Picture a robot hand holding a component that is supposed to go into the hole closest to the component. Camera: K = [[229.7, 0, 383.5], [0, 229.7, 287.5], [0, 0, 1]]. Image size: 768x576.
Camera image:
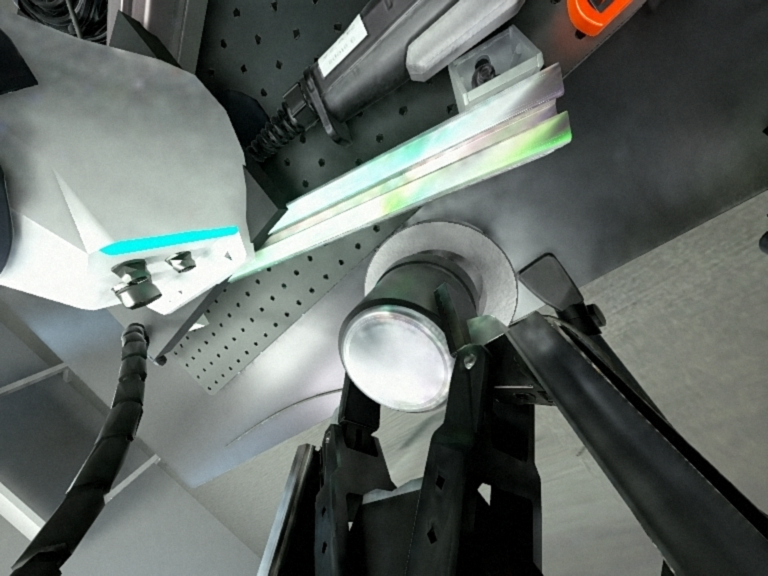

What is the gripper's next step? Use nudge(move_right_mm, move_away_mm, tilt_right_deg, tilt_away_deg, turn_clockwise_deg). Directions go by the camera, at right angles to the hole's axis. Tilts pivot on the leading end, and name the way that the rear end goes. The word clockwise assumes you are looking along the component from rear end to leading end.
nudge(6.2, 0.6, 4, -1, 0)
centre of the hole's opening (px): (434, 298)
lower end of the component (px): (424, 304)
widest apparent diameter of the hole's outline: 100 px
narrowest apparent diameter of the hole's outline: 91 px
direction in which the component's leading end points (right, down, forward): [0.34, -0.31, 0.89]
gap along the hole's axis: 18.6 mm
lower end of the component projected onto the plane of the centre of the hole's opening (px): (426, 295)
